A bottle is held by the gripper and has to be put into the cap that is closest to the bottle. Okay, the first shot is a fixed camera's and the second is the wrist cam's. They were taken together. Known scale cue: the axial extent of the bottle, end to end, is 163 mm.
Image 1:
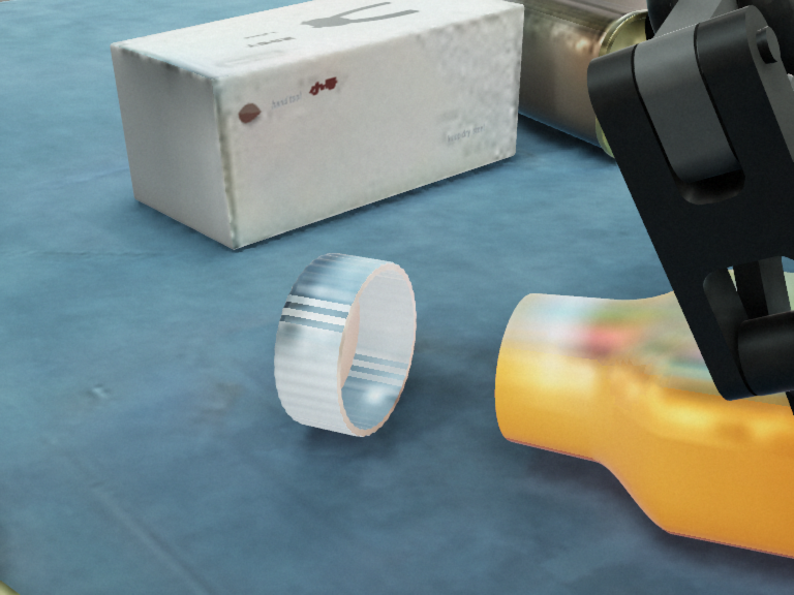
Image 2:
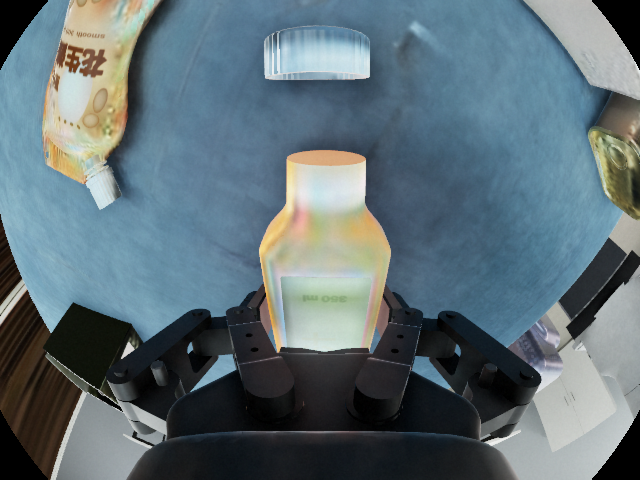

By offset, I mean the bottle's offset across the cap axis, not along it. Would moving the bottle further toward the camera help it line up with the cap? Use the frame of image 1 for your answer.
Yes

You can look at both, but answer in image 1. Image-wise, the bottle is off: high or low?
High

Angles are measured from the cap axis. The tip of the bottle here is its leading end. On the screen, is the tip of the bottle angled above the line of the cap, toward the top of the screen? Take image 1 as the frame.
No

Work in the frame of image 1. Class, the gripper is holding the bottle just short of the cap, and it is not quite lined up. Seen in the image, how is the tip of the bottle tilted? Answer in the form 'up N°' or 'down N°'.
down 1.8°

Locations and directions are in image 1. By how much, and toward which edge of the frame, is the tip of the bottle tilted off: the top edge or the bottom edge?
1.8° toward the bottom edge
